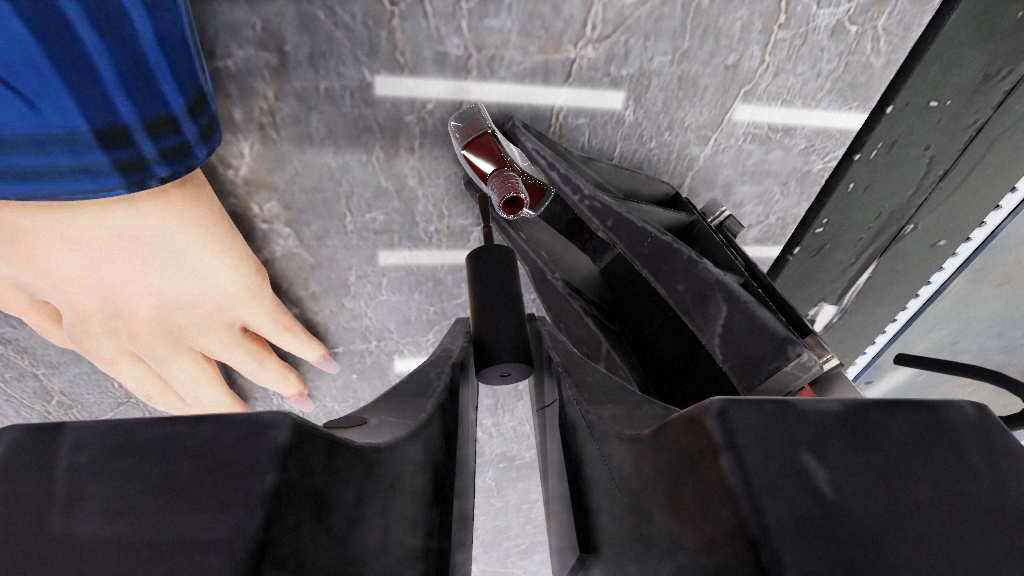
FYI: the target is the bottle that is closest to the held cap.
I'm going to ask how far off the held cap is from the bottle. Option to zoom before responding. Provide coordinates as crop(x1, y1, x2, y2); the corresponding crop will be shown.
crop(410, 150, 540, 280)
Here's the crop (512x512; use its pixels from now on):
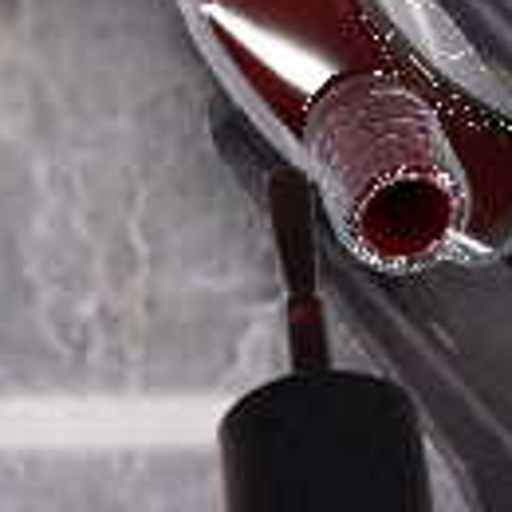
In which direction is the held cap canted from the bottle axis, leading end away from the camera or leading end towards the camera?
Towards
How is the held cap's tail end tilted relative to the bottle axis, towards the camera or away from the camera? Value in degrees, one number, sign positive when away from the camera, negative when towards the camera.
+14
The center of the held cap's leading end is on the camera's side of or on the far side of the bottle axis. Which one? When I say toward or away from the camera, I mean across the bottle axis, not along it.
Camera's side
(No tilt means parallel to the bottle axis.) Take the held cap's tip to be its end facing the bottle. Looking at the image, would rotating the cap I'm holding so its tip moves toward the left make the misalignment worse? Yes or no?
No
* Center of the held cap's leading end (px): (286, 175)
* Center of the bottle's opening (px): (406, 218)
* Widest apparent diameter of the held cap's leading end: 48 px
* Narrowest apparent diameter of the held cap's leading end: 33 px
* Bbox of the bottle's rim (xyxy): [363, 180, 449, 255]
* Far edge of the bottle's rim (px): (417, 253)
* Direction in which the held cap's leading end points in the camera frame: [-0.12, -0.85, 0.52]
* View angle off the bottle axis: 35°
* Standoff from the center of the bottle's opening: 1.3 mm
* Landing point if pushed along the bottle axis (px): (283, 167)
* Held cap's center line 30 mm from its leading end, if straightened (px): (354, 404)
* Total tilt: 16°
